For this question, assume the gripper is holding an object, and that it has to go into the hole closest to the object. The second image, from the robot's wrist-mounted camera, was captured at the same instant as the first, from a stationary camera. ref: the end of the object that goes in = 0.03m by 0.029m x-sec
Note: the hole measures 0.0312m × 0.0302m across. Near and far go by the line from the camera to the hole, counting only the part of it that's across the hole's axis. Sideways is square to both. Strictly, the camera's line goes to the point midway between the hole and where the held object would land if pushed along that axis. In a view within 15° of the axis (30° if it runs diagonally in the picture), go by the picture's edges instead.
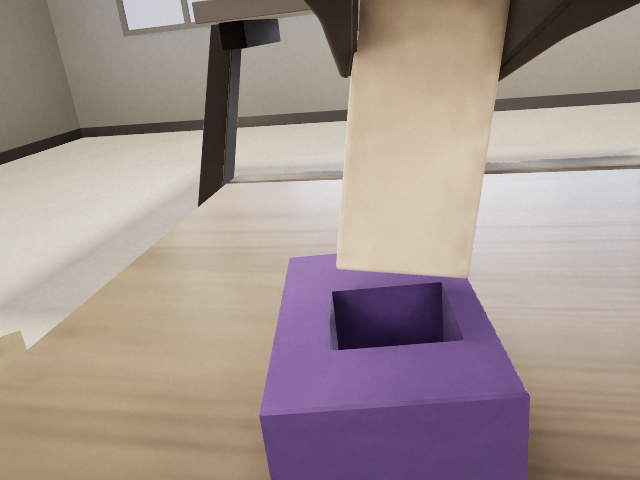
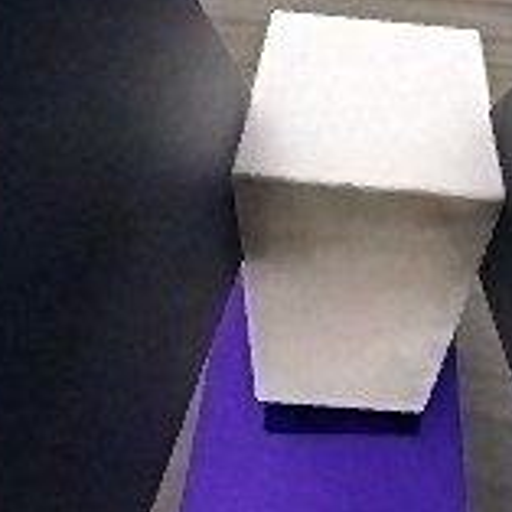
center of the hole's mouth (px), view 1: (390, 313)
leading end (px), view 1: (396, 258)
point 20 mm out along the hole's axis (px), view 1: (385, 240)
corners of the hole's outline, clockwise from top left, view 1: (330, 291), (441, 282), (465, 340), (329, 350)
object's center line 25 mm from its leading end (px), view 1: (409, 156)
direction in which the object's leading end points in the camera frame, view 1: [-0.09, 0.96, 0.26]
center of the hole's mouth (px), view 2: (344, 352)
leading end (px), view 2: (346, 327)
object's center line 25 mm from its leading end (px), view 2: (357, 257)
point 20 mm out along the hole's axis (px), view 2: (330, 318)
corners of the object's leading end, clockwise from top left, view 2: (281, 253), (420, 266), (423, 416), (255, 402)
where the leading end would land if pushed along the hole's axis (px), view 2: (355, 352)
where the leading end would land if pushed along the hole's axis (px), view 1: (399, 312)
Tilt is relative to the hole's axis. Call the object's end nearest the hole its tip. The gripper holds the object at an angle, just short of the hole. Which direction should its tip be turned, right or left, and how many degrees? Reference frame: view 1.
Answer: Right, 11 degrees
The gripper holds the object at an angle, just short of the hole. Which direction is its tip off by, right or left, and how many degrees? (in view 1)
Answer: Left, 11 degrees
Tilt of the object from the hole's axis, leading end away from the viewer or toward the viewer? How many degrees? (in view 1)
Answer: 8° toward
